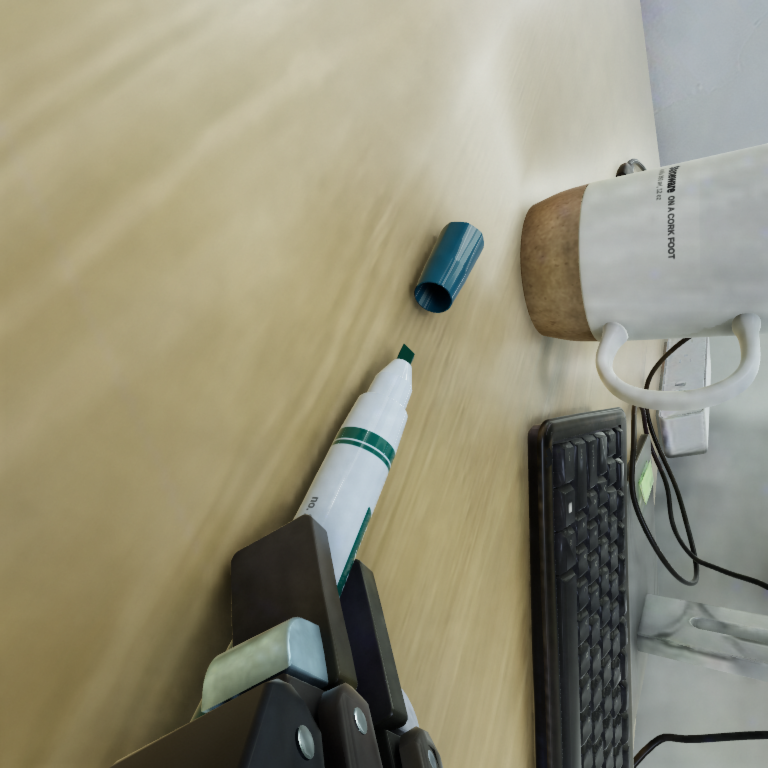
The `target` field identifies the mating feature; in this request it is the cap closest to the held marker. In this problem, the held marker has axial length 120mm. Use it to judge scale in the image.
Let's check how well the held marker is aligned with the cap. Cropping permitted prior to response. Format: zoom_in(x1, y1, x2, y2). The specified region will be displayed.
zoom_in(310, 230, 510, 430)
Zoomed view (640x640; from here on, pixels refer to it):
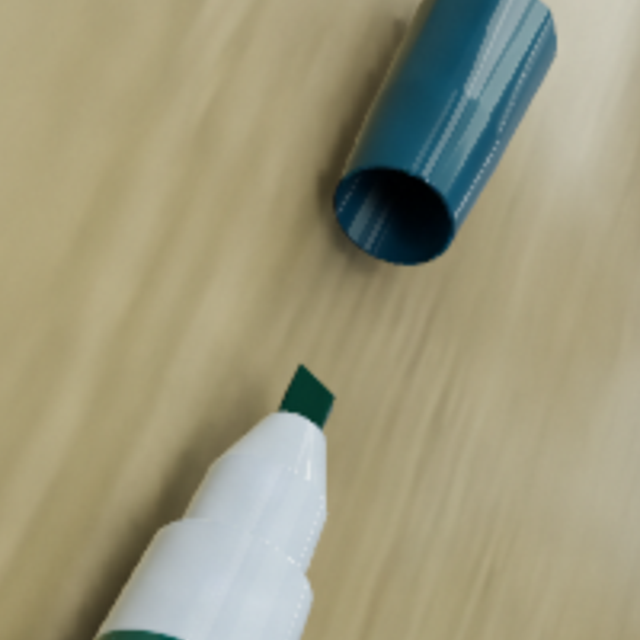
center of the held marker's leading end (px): (311,374)
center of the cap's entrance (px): (393,216)
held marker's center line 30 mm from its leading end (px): (200,616)
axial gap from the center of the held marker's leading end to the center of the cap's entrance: 25.6 mm
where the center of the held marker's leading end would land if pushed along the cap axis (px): (393,212)
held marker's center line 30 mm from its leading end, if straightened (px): (193,605)
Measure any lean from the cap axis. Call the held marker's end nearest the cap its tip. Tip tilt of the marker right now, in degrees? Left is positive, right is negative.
+1.9°
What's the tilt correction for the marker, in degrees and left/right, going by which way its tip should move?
1.9° right
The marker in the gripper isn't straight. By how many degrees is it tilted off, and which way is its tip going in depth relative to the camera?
2.4°, tip toward the camera
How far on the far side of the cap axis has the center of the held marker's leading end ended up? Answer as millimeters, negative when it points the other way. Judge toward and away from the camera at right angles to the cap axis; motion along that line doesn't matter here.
-0.6
